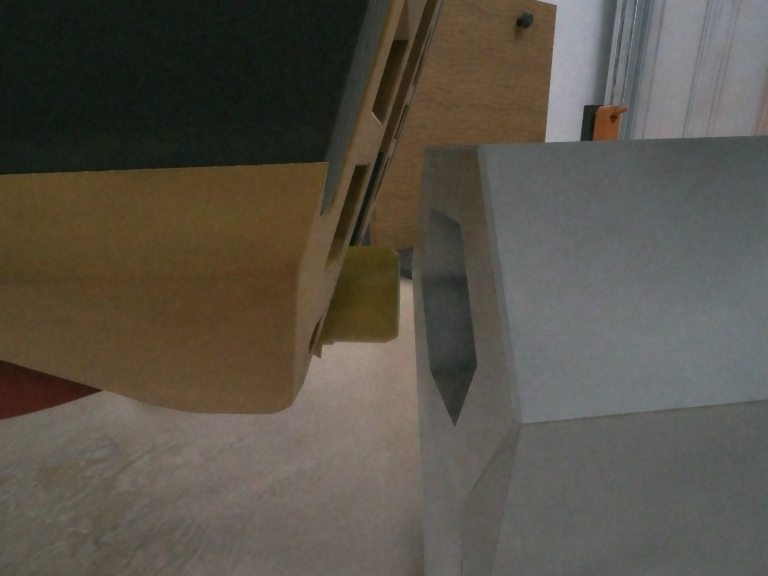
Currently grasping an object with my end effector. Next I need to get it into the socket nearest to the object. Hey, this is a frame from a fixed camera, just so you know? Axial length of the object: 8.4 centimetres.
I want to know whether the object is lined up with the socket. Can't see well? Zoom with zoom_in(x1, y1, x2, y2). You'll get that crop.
zoom_in(300, 100, 690, 490)
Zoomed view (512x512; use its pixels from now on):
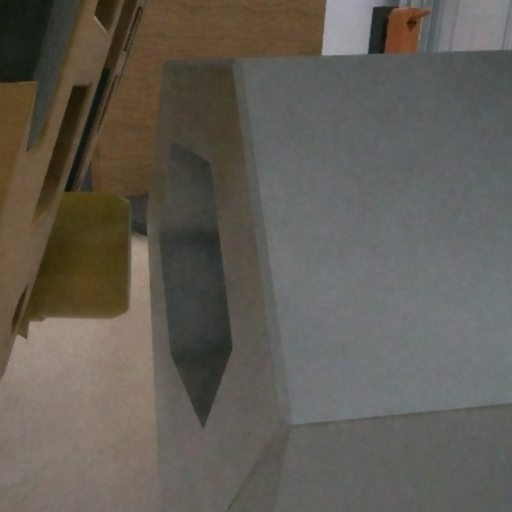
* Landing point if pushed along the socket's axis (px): x=178, y=252
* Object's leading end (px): x=130, y=256
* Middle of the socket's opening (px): x=186, y=277

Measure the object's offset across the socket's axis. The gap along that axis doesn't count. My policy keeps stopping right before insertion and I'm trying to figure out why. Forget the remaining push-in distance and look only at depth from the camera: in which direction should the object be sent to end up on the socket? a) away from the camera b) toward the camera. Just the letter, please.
b

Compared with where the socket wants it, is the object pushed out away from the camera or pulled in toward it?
Pushed out

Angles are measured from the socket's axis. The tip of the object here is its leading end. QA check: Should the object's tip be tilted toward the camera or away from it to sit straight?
The tip should be tilted 9.0° away from the camera.
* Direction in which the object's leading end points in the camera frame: [1.00, 0.02, -0.06]
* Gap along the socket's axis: 5.8 mm
